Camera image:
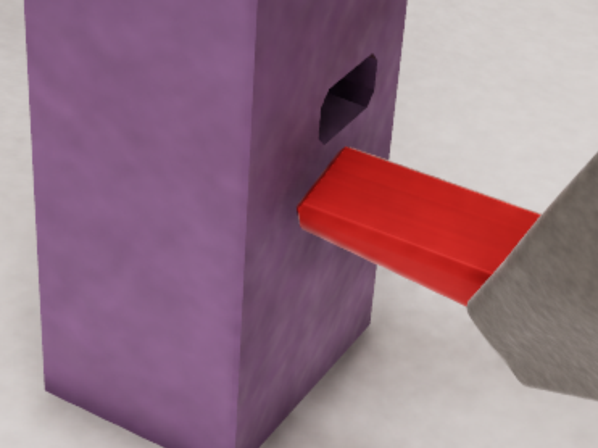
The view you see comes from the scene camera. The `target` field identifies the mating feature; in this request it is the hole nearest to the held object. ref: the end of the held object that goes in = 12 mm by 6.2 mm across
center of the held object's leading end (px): (317, 183)
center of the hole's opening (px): (348, 98)
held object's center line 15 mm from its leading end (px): (430, 230)
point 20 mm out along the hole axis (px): (495, 154)
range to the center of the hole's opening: 18.2 cm
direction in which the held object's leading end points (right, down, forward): [-0.88, -0.36, 0.30]
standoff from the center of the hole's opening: 3.1 mm
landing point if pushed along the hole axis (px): (295, 174)
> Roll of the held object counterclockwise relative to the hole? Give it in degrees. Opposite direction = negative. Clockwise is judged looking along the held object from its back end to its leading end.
17
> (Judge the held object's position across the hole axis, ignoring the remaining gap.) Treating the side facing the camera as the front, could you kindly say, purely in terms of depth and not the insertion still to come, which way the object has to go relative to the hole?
Toward the back
